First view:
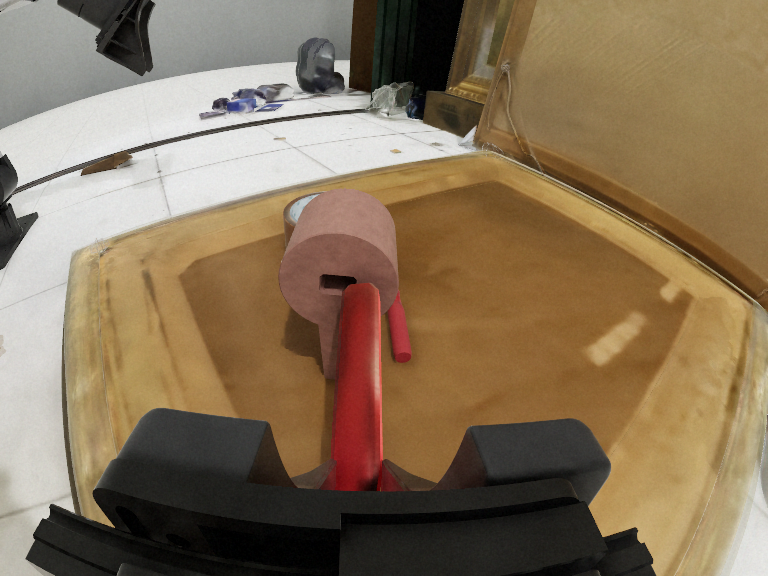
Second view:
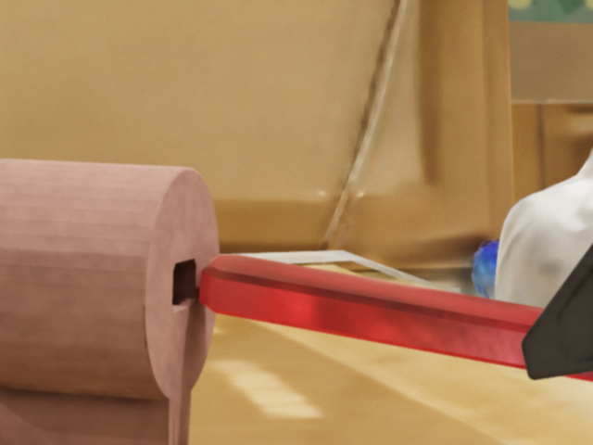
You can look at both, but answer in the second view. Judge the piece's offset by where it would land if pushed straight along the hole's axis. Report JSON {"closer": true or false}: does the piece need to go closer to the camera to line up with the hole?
{"closer": true}
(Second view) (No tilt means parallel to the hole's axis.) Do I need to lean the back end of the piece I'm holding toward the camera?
Yes.
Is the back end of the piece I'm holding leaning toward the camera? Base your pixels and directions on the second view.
No.
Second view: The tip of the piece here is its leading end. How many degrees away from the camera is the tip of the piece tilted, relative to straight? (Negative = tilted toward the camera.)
-1.7°
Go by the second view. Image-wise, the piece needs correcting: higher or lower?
Lower
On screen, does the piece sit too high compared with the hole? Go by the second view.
Yes
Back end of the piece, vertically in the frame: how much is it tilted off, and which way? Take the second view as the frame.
6.5°, down
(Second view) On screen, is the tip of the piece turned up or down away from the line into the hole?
up
